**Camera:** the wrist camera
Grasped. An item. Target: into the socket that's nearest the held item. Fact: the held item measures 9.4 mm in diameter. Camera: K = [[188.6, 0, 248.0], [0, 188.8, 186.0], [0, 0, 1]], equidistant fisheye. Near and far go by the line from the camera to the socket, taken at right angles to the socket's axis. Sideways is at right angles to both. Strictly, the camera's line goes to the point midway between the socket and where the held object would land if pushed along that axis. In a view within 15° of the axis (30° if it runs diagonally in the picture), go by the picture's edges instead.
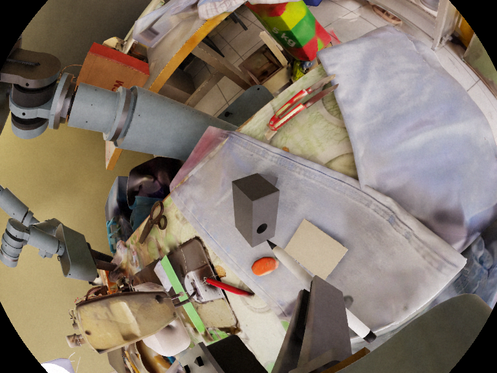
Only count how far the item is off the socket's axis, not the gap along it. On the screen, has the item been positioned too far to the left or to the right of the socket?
It has been positioned too far to the left.
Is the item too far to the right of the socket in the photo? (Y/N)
N
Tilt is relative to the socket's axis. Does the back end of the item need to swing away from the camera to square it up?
No
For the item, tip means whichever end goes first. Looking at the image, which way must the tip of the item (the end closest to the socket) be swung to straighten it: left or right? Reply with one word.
right
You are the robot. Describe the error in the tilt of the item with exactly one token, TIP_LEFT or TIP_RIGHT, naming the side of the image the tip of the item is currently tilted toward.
TIP_LEFT
